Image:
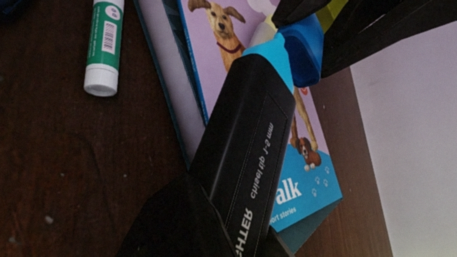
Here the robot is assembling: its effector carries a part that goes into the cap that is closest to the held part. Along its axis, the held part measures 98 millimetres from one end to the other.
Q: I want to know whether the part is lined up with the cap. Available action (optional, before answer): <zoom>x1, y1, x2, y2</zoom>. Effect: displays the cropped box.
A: <zoom>200, 0, 340, 140</zoom>
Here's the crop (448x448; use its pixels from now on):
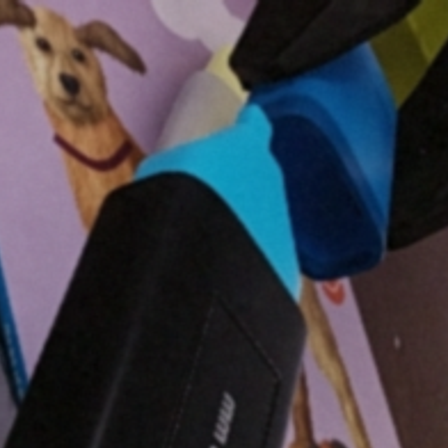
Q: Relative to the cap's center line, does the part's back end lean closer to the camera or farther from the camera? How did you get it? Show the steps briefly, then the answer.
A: Leading end at (257, 116)
30 mm back along its center line: (198, 308)
If it were straight, that would be at (201, 288)
The difference has a component of 21.0 px farther from the camera
At about 7.25 px/mm, that's 21.0 / 7.25 = 2.9 mm
Its back end leans asin(2.9 / 30) = 6° that way, so its leading end points closer to the camera
Answer: farther
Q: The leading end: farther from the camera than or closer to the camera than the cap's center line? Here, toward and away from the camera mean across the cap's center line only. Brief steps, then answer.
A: Leading end at (257, 116), cap at (308, 204)
Gap along the axis ≈ 4.5 mm
Pushed straight in, it lands at (264, 94)
Its miss has a component of 97.1 px closer to the camera
Scale that way ≈ 6.86 px/mm
Offset = 97.1 / 6.86 = 14.2 mm
Answer: closer
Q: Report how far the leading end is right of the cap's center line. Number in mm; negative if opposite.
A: -8.9
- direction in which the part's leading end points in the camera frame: [0.29, -0.81, 0.51]
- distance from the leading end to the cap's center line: 16.7 mm
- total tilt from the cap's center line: 6°
